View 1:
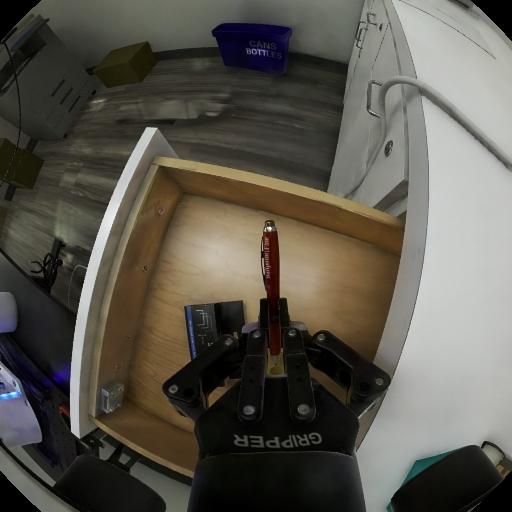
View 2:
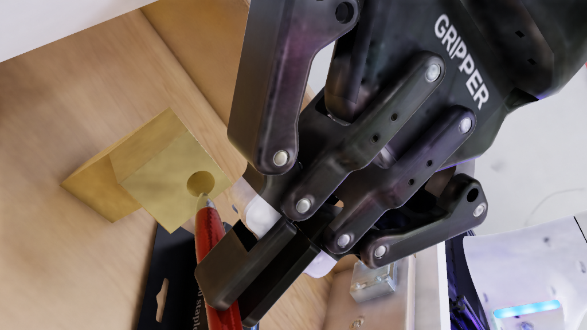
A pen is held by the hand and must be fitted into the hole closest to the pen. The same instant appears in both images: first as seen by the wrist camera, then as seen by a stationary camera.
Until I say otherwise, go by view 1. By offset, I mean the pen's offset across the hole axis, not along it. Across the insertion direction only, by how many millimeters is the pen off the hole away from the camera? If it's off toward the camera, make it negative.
+2.0 mm
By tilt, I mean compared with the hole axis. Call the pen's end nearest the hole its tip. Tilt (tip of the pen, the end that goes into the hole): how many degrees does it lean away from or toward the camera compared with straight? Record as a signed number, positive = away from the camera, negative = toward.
-14°
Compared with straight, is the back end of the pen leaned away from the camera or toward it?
Away from the camera
